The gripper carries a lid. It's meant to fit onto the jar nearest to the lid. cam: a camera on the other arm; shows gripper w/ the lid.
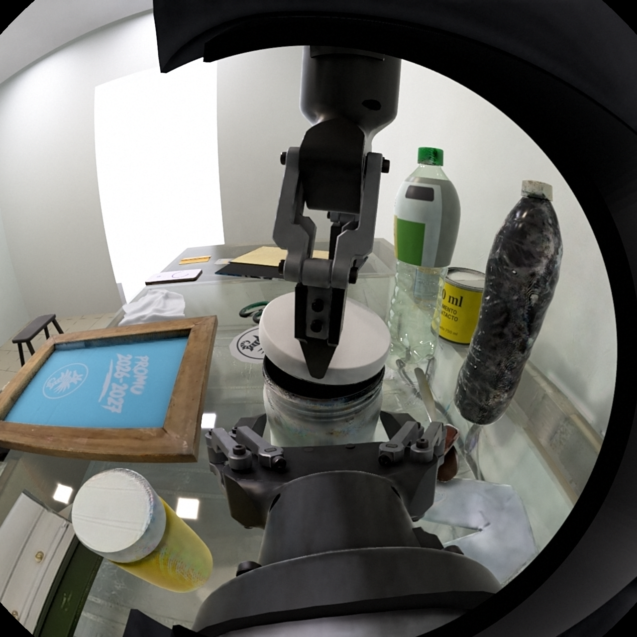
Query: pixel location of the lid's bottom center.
[324, 337]
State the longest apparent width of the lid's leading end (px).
130 px
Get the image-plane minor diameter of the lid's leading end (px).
79 px
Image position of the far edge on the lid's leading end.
[325, 304]
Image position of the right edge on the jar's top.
[384, 357]
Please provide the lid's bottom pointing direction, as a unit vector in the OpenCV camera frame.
[-0.17, 0.82, 0.55]
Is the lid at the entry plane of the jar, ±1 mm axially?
No
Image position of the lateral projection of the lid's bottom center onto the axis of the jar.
[323, 338]
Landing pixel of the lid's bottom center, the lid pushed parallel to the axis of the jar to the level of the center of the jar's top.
[324, 357]
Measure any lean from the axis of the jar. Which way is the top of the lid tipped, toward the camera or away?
toward
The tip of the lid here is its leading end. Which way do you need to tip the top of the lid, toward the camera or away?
away
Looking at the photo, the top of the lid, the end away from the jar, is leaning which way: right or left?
right
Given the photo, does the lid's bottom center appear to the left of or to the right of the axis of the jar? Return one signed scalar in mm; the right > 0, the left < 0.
0.4
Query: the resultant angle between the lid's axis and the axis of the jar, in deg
12 degrees
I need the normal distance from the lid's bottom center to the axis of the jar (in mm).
0.7 mm
